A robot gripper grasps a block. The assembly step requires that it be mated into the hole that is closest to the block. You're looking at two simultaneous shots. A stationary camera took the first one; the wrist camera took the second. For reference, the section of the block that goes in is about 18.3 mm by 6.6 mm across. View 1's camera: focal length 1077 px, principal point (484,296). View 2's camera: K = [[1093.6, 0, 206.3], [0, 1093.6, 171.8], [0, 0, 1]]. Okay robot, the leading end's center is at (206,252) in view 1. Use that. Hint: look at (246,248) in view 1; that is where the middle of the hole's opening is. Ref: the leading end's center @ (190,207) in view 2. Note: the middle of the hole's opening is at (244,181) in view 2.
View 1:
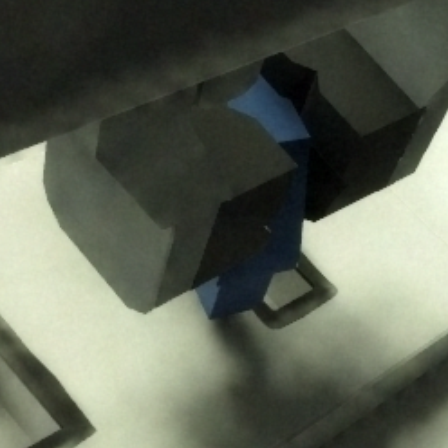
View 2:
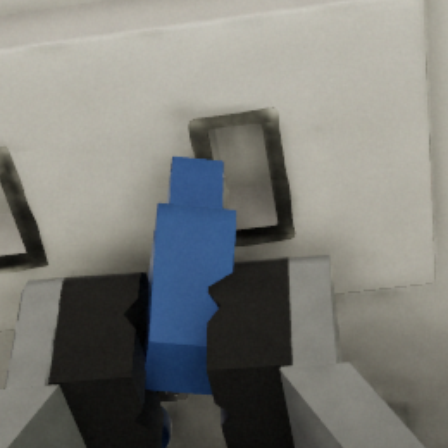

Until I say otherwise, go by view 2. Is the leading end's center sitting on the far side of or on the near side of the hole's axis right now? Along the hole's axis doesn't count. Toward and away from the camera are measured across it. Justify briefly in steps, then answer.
View 2: leading end at (190,207), hole at (244,181)
View 1: leading end at (206,252), hole at (246,248)
Let g be the gap along the axis, d the offset away from view 2's camera, and s the offset to the right in view 2
s ≈ -7.3 mm
In view 2 it looks 3.2 mm out along the axis: 0.65 g + 0.76 d + 0.03 s = 3.2
In view 1 it looks -1.7 mm out along the axis: 0.66 g - 0.55 d + 0.51 s = -1.7
Solving: g = 4.0 mm, d = 1.1 mm
Answer: far side
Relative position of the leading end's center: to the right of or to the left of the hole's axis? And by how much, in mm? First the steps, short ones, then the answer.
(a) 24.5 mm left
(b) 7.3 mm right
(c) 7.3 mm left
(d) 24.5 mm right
Leading end at (190,207), hole at (244,181)
Gap along the axis ≈ 4.0 mm
Pushed straight in, it lands at (190,187)
Its miss has a component of 53.3 px left
Scale that way ≈ 7.34 px/mm
Offset = 53.3 / 7.34 = 7.3 mm
Answer: c
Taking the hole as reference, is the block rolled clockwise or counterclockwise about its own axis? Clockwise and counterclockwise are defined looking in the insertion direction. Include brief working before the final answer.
Across its leading end, its midline runs from (165,204) to (214,209)
Matched to the hole, that would run from (166,209) to (214,204)
So it's rolled about 16° clockwise
Answer: clockwise
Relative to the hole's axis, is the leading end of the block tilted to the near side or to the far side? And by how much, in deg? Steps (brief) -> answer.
Leading end at (190,207)
20 mm back along its center line: (185,327)
If it were straight, that would be at (188,318)
The difference has a component of 8.8 px to the far side
At about 5.62 px/mm, that's 8.8 / 5.62 = 1.6 mm
Its back end leans asin(1.6 / 20) = 5° that way, so its leading end points to the near side
Answer: 5° to the near side
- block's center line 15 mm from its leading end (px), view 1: (230,174)
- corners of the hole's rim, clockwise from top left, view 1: (175,210), (221,189), (317,287), (273,312)
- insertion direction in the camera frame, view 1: [-0.34, 0.60, 0.72]
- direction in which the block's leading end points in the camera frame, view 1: [-0.38, 0.54, 0.75]
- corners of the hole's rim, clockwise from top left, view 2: (205,129), (261,122), (279,228), (227,234)
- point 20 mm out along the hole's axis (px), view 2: (247,287)
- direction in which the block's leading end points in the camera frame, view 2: [0.02, -0.70, 0.71]
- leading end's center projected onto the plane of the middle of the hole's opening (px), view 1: (201,272)
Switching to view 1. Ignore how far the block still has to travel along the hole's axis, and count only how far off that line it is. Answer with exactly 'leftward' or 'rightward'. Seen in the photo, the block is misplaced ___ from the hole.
leftward
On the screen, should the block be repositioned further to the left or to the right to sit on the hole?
It should be repositioned further to the right.
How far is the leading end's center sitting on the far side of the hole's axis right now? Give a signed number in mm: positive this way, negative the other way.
-5.7
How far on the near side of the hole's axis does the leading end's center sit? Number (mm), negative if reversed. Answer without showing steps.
5.7
